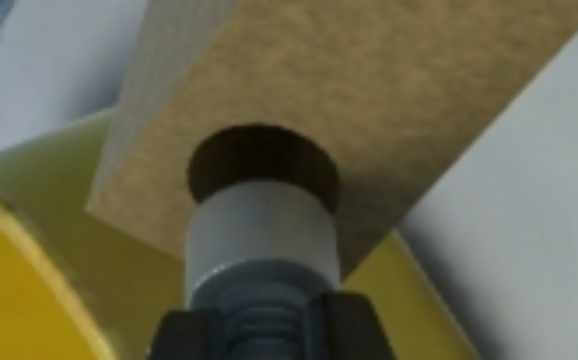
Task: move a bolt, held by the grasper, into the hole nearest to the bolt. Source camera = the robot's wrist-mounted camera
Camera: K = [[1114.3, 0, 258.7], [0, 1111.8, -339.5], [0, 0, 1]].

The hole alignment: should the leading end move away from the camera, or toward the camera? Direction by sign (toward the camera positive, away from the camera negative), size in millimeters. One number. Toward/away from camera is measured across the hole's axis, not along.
3.0
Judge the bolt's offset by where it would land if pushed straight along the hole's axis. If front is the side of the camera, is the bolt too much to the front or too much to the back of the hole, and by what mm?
Too much to the back, 3.0 mm.
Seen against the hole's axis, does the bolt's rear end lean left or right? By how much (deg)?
Right, 8°
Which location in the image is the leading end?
(260, 229)
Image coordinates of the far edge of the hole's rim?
(256, 239)
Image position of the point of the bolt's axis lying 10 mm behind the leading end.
(264, 337)
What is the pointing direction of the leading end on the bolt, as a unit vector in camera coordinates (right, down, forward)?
[-0.04, -0.39, 0.92]
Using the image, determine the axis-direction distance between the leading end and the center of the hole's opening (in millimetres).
2.3 mm
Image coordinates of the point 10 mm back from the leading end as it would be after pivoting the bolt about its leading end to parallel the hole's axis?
(246, 336)
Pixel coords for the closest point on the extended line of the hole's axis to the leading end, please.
(260, 204)
